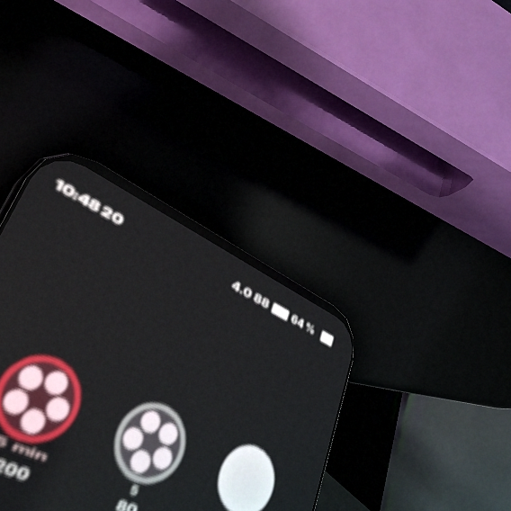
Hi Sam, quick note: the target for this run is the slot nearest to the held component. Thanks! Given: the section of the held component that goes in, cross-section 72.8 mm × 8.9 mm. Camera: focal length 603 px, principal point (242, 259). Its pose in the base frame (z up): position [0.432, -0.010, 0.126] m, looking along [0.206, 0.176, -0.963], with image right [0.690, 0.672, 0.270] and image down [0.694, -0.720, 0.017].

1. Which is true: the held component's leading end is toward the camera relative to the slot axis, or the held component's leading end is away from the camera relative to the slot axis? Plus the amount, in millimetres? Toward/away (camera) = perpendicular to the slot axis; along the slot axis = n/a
away, 25.6 mm
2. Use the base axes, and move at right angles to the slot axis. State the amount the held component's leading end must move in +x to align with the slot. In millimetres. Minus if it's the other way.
-7.7
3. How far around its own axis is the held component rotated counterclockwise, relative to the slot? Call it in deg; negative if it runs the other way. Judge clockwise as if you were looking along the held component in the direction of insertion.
-12
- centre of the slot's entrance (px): (279, 87)
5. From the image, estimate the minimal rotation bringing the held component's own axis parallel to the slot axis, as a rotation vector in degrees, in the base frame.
[0, 0, 0]
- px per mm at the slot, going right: 6.2
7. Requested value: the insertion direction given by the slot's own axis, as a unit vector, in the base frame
[-0.31, 0.90, -0.30]
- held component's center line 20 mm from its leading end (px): (182, 338)
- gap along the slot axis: 18.0 mm
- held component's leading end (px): (219, 241)
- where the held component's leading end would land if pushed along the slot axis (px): (248, 164)
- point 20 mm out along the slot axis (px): (240, 189)
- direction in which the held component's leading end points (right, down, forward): [0.31, -0.87, 0.38]
